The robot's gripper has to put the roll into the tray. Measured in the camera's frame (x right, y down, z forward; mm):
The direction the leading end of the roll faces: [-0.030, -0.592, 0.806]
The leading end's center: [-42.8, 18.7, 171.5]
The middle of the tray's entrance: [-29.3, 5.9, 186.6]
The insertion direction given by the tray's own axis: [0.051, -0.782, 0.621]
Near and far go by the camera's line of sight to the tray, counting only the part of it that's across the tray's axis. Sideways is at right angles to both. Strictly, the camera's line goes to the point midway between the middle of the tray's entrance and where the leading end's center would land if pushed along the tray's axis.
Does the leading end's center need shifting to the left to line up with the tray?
no

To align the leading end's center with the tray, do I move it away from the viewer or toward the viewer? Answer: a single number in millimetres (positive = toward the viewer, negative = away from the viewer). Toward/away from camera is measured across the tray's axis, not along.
0

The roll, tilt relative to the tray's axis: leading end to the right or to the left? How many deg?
0 deg

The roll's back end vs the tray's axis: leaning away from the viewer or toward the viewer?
toward
